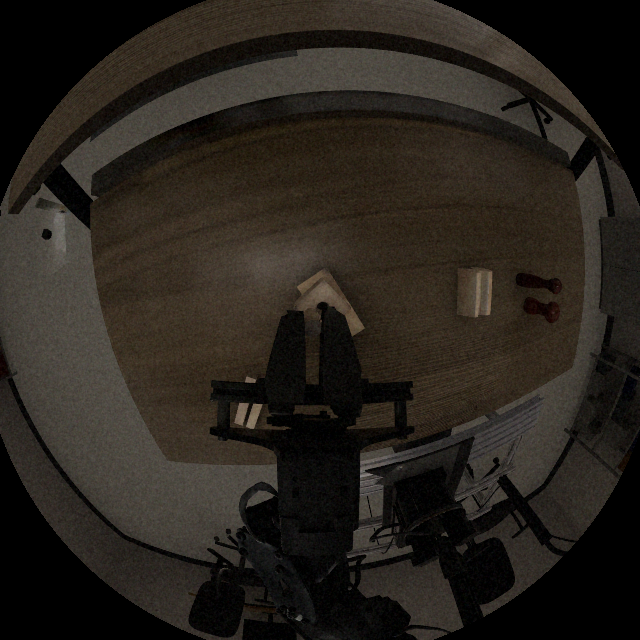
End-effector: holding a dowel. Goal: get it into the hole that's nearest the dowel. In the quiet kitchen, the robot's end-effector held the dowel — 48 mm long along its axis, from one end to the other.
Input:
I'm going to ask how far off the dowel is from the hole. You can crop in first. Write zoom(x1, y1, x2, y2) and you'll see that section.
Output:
zoom(260, 270, 360, 370)
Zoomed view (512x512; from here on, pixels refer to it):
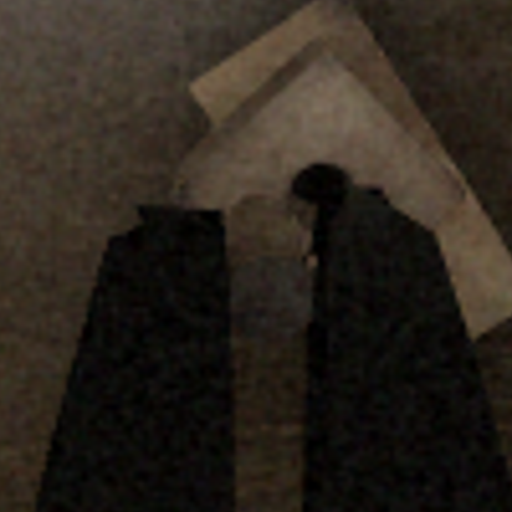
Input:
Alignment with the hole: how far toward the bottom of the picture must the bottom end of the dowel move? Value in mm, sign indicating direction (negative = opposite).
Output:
-3.9
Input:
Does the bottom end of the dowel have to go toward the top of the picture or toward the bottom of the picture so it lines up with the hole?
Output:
Up
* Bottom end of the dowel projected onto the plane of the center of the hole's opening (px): [259, 225]
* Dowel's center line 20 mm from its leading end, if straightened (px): [260, 263]
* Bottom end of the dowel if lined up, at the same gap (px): [322, 198]
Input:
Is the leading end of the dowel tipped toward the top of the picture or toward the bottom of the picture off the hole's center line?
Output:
Down
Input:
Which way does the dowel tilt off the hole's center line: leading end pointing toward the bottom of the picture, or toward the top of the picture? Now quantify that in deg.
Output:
Down, 4 deg
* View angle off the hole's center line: 12 deg
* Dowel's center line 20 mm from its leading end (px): [263, 251]
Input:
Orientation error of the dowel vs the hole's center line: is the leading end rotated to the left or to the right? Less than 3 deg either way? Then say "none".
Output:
none
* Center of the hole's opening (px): [322, 197]
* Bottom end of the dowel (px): [259, 226]
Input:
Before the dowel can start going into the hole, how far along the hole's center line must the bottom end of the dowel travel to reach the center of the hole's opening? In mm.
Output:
Hard to tell from nearly end-on: probably 0 to 6 mm. A side view would help.
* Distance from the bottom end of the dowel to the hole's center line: 9.6 mm
